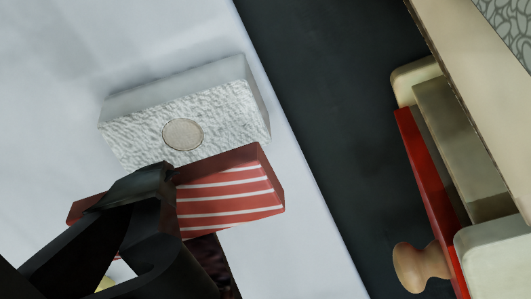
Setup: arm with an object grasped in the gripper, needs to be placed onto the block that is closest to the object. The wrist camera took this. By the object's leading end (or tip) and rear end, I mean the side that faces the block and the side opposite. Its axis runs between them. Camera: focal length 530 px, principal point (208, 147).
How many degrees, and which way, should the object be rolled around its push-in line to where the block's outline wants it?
3.7° clockwise.
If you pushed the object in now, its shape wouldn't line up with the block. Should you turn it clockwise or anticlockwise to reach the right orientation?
Turn it clockwise.
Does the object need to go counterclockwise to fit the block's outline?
No
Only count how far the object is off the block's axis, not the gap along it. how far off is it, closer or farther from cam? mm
closer, 10.1 mm
